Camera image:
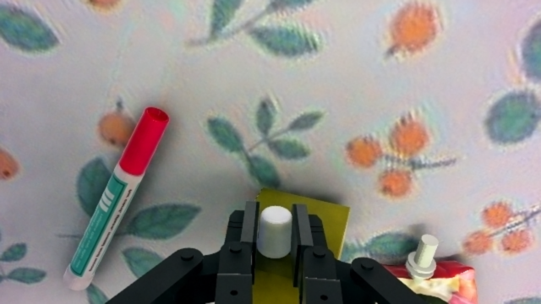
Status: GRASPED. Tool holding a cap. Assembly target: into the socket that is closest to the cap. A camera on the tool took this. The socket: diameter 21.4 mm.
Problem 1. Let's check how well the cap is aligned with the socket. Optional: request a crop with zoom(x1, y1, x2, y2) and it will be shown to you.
zoom(220, 180, 320, 280)
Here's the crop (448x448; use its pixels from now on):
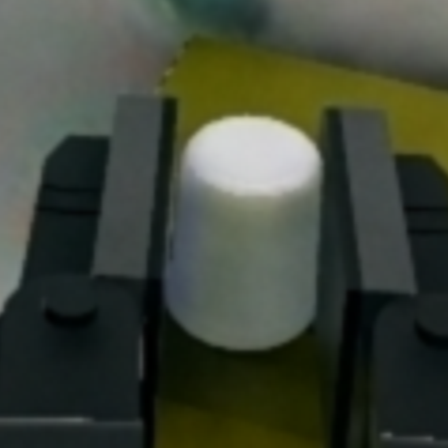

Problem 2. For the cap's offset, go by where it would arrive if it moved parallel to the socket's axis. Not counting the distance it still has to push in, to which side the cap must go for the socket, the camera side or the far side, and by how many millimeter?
To the far side, 4.0 mm.

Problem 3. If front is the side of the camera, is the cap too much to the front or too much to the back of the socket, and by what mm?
Too much to the front, 4.0 mm.
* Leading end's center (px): [241, 297]
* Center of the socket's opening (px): [261, 297]
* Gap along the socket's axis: 3.1 mm
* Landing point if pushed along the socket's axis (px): [239, 319]
